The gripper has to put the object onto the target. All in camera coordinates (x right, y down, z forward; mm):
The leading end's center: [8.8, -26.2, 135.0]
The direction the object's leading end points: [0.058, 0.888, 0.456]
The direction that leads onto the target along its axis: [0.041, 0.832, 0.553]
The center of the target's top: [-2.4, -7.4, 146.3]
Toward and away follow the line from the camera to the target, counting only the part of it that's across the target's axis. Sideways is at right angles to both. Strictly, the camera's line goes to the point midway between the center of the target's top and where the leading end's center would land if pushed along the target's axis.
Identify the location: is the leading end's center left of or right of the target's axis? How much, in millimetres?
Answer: 12.1 mm right
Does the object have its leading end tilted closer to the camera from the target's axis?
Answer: yes
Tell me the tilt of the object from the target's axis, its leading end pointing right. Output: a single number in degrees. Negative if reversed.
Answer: 1
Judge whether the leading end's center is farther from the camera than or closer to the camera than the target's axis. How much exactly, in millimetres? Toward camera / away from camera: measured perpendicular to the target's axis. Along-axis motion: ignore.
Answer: 1.1 mm farther
